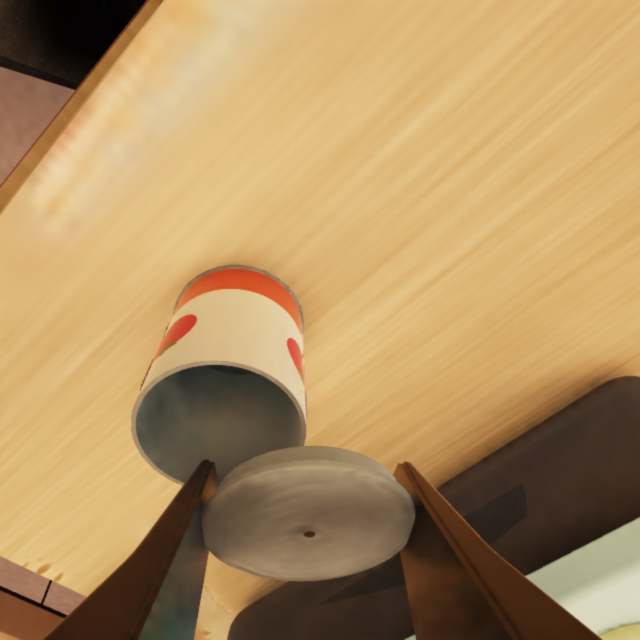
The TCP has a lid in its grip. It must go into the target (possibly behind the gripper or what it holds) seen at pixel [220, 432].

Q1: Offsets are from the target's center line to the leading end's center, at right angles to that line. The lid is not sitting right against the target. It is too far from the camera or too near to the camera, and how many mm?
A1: Too far from the camera, by 1 mm.
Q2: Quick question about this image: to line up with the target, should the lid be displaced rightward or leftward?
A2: It should be displaced leftward.
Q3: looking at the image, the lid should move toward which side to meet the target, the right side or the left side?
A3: the left side
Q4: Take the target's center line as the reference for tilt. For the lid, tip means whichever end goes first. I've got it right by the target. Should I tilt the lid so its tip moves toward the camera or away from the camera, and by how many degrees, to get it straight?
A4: Tip away from the camera, 9°
